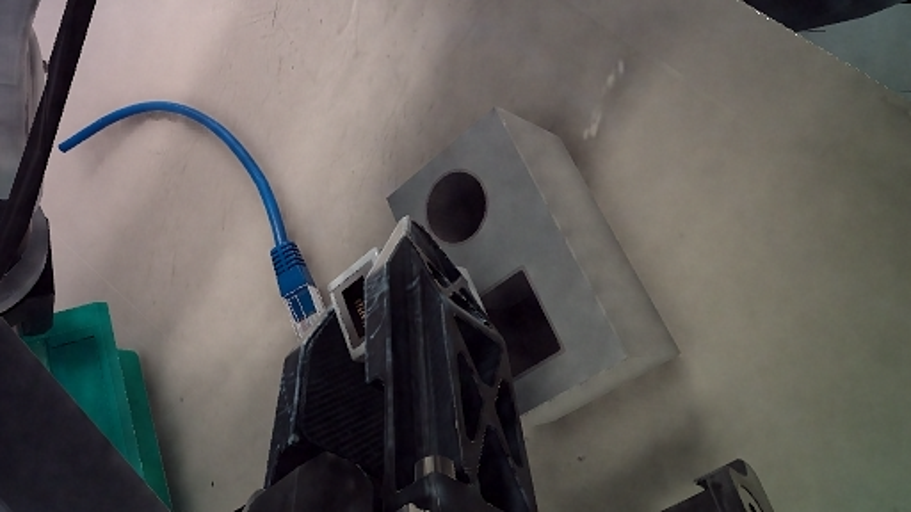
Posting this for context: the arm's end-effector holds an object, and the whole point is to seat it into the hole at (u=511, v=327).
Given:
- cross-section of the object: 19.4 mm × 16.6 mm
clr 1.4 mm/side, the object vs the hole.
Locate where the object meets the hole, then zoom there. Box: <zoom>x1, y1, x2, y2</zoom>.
<zoom>290, 152, 650, 512</zoom>
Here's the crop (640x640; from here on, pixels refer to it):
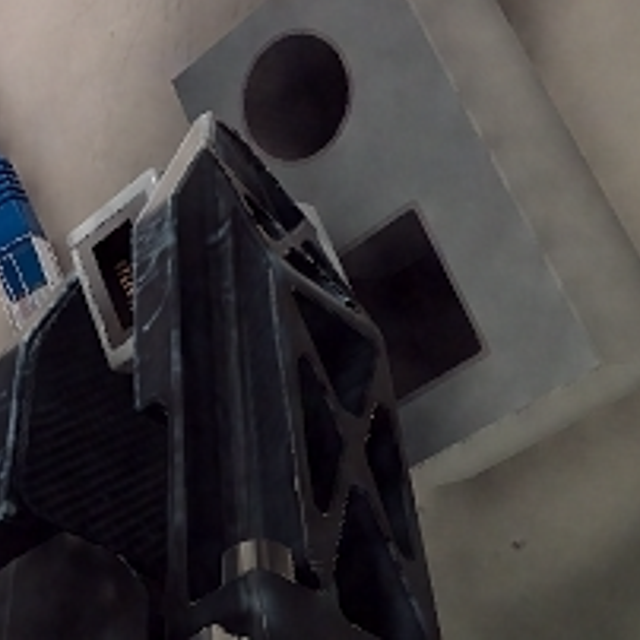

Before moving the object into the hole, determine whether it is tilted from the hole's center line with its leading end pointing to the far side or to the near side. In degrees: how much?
0°

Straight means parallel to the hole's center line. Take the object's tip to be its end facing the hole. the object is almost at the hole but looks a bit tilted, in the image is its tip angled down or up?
its tip is angled down.

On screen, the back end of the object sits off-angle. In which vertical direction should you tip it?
Down

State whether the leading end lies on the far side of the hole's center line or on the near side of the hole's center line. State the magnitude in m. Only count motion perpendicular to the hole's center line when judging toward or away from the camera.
0.013 m to the far side

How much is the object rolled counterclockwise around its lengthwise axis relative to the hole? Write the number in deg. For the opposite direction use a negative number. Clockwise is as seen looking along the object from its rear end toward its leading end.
2
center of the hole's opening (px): (394, 310)
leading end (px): (298, 291)
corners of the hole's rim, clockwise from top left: (313, 275), (413, 206), (484, 350), (374, 414)
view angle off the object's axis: 36°
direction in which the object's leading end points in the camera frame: [0.58, 0.15, 0.80]
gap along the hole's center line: 0.004 m
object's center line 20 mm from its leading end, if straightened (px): (208, 289)
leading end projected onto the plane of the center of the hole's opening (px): (315, 292)
